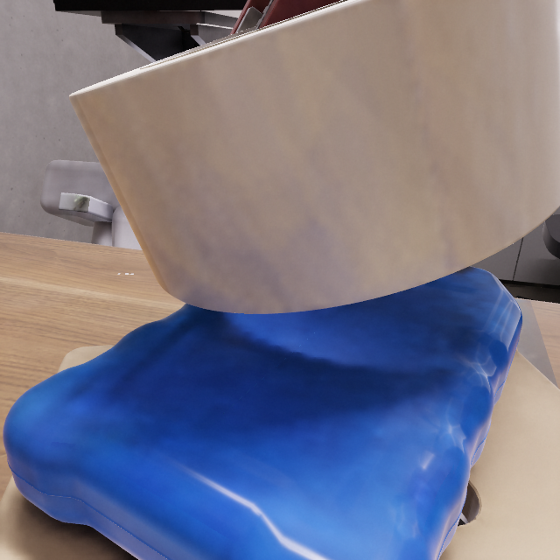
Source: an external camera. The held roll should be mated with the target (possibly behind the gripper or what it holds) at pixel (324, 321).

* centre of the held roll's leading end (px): x=346, y=194
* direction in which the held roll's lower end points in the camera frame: [0.29, 0.84, 0.46]
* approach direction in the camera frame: [-0.02, 0.91, 0.42]
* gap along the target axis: 27 mm
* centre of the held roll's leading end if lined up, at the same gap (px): x=330, y=224
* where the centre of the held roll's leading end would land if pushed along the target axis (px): x=340, y=277

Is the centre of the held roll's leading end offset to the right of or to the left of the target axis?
right

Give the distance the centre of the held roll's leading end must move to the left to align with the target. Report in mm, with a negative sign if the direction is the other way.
4

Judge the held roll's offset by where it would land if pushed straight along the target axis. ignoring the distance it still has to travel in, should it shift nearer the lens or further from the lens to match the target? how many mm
nearer the lens, 29 mm

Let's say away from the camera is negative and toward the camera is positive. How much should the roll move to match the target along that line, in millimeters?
+29 mm

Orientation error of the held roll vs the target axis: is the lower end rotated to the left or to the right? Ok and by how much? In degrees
right, 17°

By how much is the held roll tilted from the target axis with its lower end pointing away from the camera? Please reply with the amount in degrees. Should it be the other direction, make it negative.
6

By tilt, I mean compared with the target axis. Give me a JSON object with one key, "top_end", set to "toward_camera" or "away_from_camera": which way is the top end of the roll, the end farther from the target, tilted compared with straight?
{"top_end": "toward_camera"}
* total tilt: 18°
